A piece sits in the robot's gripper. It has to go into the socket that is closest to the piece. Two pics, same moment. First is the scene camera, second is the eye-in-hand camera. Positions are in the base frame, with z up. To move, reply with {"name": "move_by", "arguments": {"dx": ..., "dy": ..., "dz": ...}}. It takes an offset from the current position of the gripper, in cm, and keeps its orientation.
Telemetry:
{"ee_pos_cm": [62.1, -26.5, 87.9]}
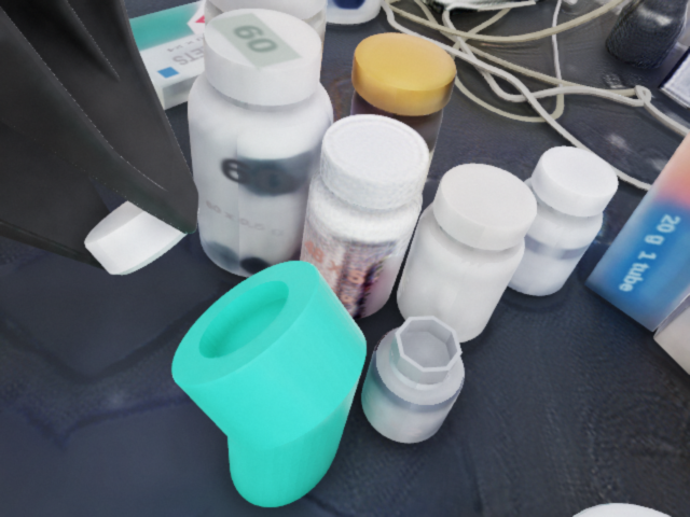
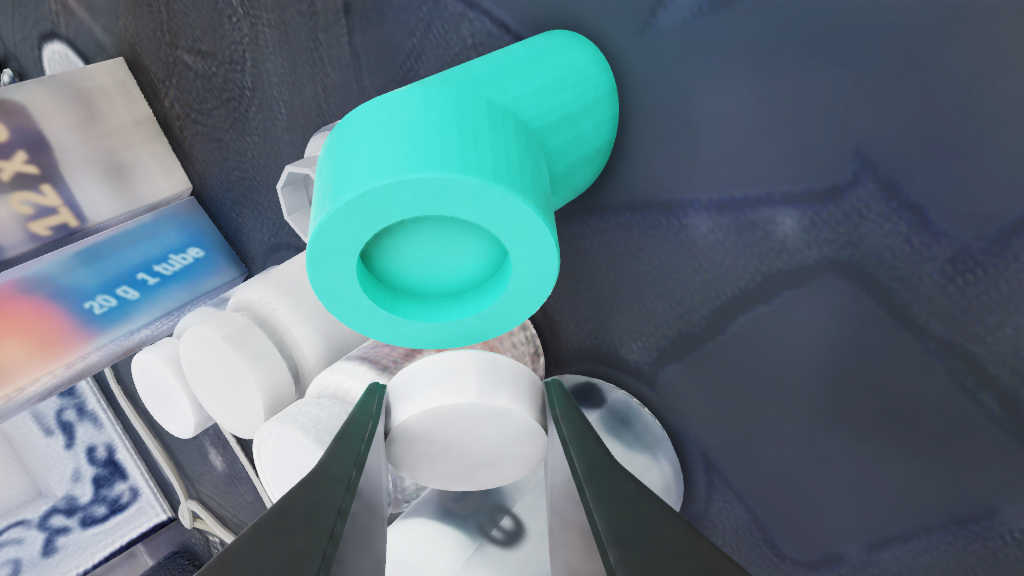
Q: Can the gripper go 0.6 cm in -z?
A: {"name": "move_by", "arguments": {"dx": 0.0, "dy": 0.0, "dz": -0.6}}
